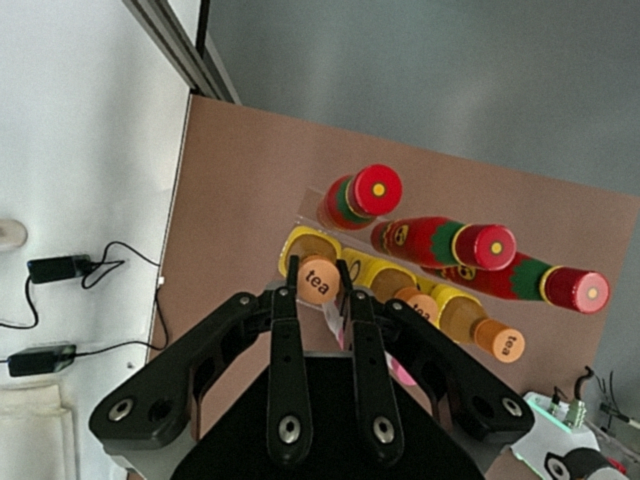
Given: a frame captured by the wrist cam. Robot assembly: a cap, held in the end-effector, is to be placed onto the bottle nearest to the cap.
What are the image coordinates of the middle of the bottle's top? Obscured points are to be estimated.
(314, 269)
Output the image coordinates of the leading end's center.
(316, 275)
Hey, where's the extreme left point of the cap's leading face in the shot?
(296, 275)
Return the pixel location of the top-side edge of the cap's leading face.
(316, 255)
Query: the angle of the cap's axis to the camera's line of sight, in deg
13°
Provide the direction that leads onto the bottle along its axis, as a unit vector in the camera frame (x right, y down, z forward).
[-0.10, -0.05, 0.99]
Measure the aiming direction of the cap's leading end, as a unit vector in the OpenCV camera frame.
[-0.09, -0.04, 1.00]
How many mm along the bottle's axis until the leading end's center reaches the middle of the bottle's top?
Unclear when looking along the axis: roughly 0 to 12 mm. A side view would settle it.
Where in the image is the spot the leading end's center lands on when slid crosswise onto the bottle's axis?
(314, 269)
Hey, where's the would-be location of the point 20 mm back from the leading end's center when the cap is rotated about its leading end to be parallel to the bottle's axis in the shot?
(318, 281)
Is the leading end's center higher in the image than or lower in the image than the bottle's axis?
Lower
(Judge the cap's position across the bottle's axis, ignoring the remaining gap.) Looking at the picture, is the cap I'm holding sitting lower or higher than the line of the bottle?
lower
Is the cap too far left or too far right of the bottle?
right
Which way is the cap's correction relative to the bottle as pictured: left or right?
Left
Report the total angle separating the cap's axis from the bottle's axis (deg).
1°
